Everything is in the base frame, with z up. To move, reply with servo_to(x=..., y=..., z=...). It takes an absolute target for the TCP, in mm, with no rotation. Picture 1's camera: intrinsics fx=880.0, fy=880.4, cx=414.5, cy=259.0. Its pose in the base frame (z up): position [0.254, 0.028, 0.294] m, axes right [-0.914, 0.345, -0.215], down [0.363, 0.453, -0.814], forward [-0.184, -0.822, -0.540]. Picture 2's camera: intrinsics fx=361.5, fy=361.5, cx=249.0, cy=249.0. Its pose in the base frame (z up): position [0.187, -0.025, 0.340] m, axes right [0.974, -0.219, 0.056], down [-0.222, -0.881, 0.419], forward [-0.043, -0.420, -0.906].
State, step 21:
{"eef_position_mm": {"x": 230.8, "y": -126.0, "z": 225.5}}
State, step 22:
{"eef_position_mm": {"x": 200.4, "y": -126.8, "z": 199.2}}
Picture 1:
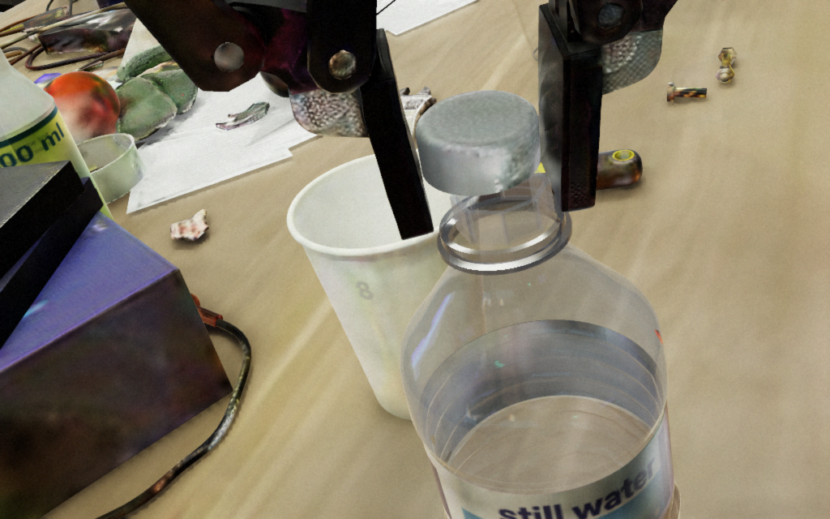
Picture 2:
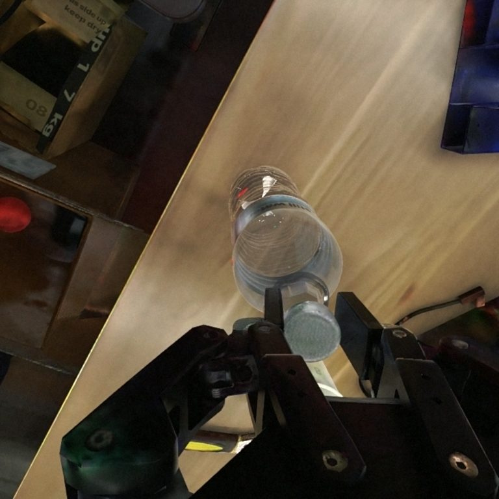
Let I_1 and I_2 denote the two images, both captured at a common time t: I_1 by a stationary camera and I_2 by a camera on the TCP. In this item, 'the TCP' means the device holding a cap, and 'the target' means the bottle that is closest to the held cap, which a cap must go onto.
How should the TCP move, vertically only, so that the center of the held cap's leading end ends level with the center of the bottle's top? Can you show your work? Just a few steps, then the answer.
Now at {"x": 200.4, "y": -126.8, "z": 199.2}
Move by {"x": 0.0, "y": 0.0, "z": -4.0}
x: 200.4 + 0.0 = 200.4
y: -126.8 + 0.0 = -126.8
z: 199.2 - 4.0 = 195.2
Answer: servo_to(x=200.4, y=-126.8, z=195.2)
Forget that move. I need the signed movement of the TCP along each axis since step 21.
{"x": -30.4, "y": -0.8, "z": -26.3}
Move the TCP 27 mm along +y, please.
servo_to(x=200.4, y=-99.8, z=199.2)
